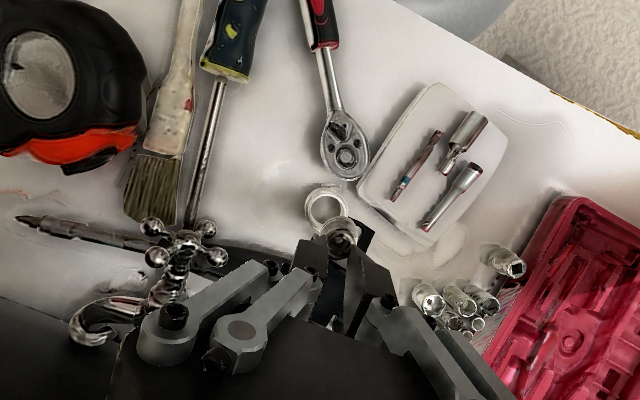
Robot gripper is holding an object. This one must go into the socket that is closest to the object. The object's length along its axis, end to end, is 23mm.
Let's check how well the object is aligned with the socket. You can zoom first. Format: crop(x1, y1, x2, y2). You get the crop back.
crop(290, 160, 400, 270)
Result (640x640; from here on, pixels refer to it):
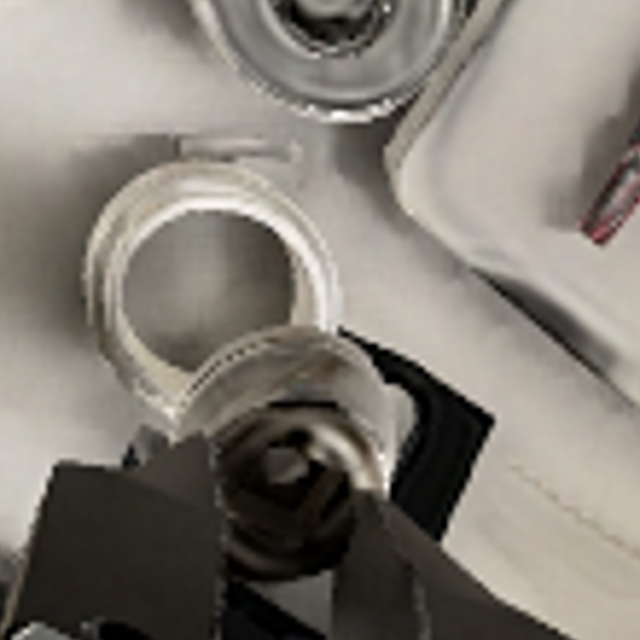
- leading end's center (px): [278, 420]
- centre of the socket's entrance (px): [216, 308]
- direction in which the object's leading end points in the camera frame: [0.00, -0.13, 0.99]
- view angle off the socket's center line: 9.6 deg

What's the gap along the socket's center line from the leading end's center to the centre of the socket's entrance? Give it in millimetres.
Hard to tell when looking along the axis: roughly 18 to 42 mm. A side view would settle it.
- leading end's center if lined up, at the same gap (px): [242, 344]
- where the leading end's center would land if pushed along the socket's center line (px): [248, 377]

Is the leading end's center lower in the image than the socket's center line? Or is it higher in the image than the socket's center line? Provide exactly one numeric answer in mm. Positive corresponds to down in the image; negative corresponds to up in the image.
+7.4

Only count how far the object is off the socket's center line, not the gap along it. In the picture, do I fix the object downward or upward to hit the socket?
Fix it upward in the picture.

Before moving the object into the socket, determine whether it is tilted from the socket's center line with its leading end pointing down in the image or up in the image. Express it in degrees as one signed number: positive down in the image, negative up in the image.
-1.6
